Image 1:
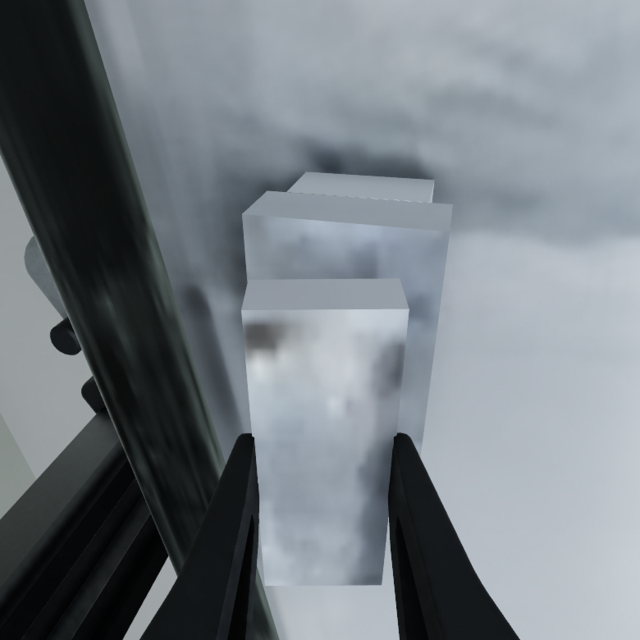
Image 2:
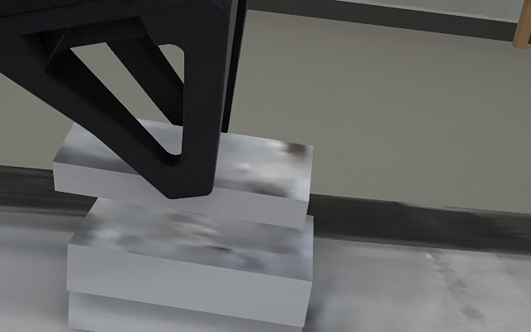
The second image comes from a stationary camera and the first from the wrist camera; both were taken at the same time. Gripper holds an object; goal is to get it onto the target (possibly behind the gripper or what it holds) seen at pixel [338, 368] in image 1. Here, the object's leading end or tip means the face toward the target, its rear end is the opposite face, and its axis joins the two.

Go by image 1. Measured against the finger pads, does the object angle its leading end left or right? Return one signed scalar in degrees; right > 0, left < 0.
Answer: 0
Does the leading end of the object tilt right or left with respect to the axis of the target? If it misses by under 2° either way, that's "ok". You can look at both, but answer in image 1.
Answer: left
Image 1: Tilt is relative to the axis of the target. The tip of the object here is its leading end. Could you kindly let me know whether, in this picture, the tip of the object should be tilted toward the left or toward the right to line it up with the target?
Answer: The tip should be tilted toward the right.
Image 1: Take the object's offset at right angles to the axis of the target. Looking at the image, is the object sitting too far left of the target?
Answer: No
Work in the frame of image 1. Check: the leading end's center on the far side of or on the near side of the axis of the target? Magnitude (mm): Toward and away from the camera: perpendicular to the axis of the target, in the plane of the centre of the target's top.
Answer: far side, 5.9 mm
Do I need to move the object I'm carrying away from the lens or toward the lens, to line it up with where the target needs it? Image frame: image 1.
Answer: I need to move it toward the lens.
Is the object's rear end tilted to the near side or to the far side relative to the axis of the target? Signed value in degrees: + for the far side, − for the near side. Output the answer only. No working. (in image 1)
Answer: -4
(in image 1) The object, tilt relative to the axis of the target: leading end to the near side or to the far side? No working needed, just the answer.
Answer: far side
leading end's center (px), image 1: (323, 433)
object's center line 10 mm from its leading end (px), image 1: (323, 466)
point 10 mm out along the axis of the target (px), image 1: (329, 393)
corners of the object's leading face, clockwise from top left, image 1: (248, 279), (399, 278), (376, 544), (268, 544)
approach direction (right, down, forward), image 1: [0.25, -0.49, 0.83]
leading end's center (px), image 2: (187, 181)
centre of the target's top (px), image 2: (201, 228)
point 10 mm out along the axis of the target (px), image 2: (204, 202)
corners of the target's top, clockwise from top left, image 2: (106, 183), (314, 215), (313, 282), (66, 243)
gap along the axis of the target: 16.9 mm
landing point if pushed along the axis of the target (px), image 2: (182, 226)
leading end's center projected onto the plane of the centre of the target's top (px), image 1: (338, 388)
